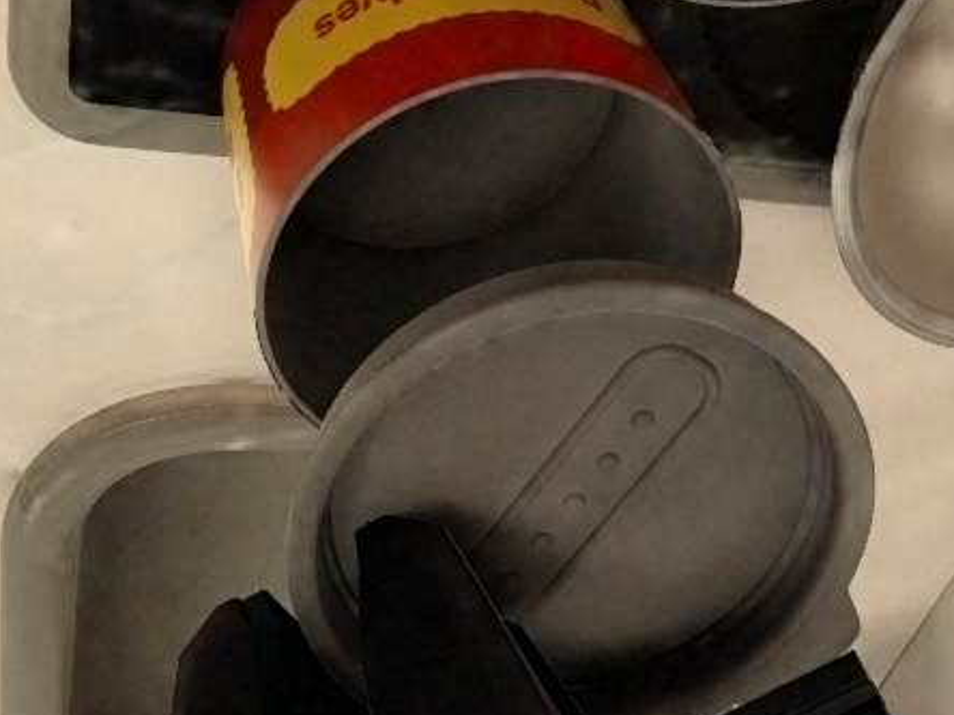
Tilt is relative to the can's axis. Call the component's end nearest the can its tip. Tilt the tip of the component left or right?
Left
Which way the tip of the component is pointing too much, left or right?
It points too much to the right.
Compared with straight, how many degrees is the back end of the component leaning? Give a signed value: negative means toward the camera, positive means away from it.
-11°
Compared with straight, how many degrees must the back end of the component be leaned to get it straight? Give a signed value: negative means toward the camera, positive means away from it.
+11°
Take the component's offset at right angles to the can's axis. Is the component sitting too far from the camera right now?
Yes
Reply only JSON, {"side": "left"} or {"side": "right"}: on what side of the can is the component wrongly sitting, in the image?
{"side": "left"}
